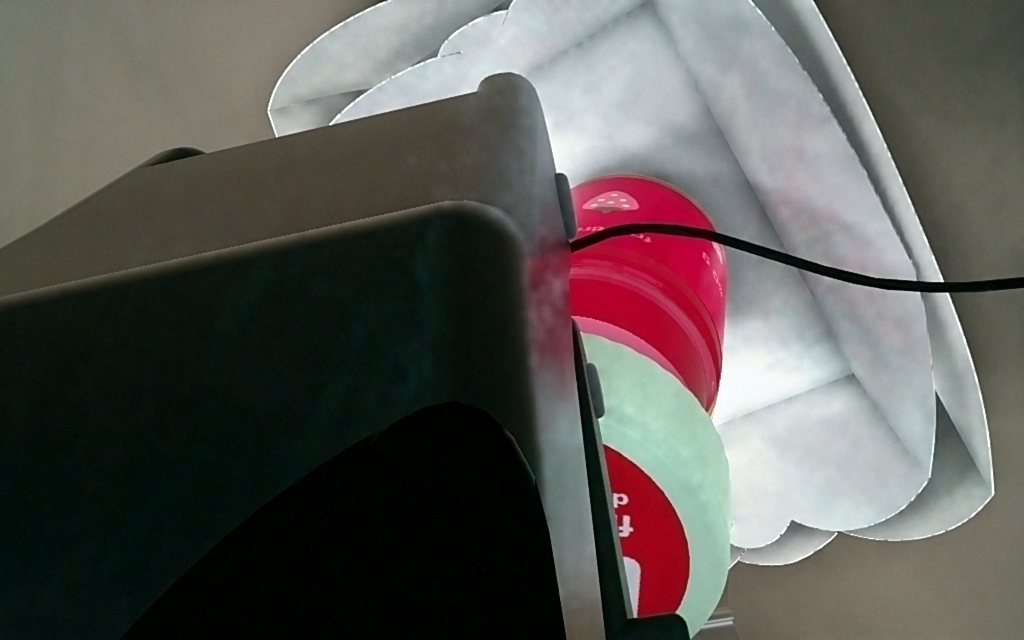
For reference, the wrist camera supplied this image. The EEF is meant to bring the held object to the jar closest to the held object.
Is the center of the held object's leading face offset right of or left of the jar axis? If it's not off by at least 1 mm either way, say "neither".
neither
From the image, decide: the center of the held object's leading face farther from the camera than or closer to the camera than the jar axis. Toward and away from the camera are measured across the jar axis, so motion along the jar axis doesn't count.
Closer
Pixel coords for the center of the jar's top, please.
[570, 432]
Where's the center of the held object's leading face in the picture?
[556, 477]
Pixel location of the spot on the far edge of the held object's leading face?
[516, 593]
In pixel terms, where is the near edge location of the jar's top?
[608, 321]
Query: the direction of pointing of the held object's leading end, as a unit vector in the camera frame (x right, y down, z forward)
[0.22, -0.43, 0.87]
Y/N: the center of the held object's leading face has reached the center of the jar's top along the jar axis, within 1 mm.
No
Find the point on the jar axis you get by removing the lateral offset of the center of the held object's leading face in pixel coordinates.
[550, 488]
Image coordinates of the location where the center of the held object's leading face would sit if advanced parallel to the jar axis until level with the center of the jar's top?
[576, 421]
